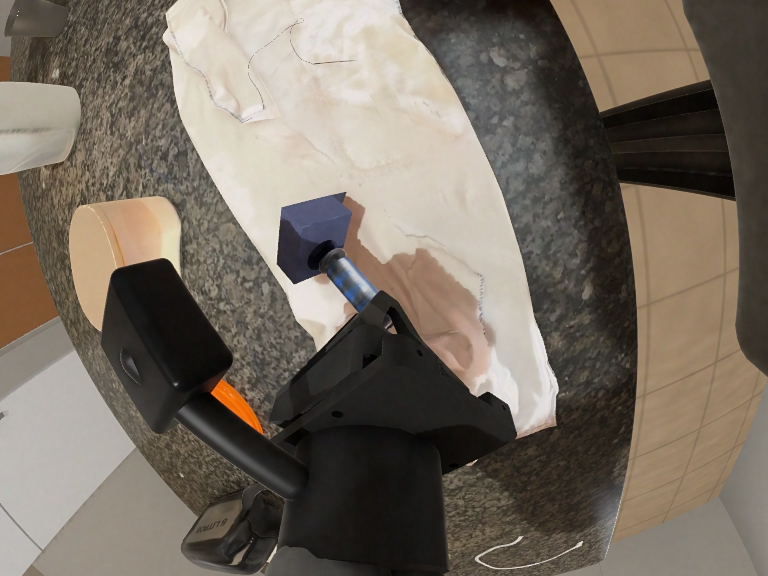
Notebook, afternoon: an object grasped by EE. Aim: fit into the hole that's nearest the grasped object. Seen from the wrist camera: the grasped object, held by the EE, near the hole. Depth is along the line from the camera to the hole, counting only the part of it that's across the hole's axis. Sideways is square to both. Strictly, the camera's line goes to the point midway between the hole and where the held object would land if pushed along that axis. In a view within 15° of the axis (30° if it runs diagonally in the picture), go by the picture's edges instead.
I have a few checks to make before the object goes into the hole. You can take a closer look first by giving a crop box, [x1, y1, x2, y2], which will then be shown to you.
[270, 200, 420, 350]
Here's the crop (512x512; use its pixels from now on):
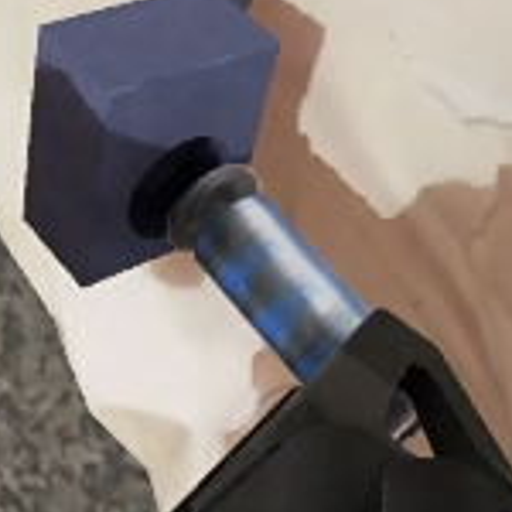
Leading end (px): (206, 200)
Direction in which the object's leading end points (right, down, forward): [-0.66, -0.72, 0.23]
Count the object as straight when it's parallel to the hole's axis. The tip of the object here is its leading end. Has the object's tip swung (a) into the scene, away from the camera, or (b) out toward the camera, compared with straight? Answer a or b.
b
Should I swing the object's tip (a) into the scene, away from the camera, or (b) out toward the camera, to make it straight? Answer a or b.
a
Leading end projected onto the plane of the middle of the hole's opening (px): (191, 185)
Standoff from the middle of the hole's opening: 5 mm
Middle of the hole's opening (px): (179, 188)
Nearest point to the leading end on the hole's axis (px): (194, 203)
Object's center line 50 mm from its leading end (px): (378, 395)
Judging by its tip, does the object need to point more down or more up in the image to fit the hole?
down
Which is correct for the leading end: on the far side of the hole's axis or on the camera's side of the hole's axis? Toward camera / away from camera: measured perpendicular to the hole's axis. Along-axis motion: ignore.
Far side
